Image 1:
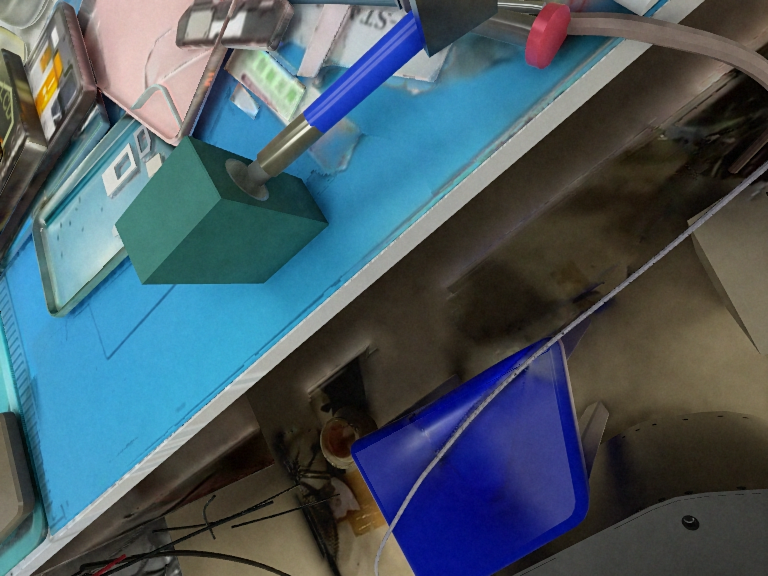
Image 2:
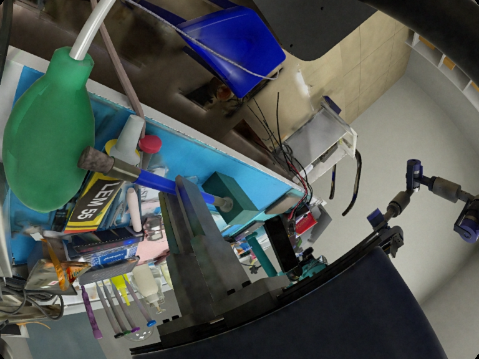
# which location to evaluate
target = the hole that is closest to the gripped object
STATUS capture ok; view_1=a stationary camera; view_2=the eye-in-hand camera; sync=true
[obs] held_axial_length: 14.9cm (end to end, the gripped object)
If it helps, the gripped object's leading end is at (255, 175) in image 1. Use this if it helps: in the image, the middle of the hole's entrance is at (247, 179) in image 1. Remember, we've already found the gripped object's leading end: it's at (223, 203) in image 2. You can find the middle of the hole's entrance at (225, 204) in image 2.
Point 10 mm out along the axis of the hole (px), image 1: (267, 158)
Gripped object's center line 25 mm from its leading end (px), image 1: (309, 127)
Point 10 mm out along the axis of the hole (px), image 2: (220, 203)
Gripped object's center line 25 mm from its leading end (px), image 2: (211, 199)
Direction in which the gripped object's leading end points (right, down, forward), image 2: [0.36, 0.23, 0.90]
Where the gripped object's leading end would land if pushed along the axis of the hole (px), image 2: (224, 203)
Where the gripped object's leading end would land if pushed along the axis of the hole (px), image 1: (251, 179)

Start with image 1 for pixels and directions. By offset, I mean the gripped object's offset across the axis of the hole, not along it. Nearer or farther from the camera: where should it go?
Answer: nearer

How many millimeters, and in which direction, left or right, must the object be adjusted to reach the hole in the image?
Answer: 1 mm, left

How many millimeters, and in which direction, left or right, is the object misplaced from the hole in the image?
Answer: 1 mm, right

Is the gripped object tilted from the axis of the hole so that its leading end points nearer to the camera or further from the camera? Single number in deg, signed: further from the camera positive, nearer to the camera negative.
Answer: +5

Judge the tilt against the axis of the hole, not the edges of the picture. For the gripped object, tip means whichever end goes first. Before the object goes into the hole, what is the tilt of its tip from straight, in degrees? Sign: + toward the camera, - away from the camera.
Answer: -5°

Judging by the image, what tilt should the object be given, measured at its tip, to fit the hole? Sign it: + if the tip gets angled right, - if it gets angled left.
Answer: 4°

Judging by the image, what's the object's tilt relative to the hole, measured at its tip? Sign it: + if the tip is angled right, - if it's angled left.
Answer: -4°
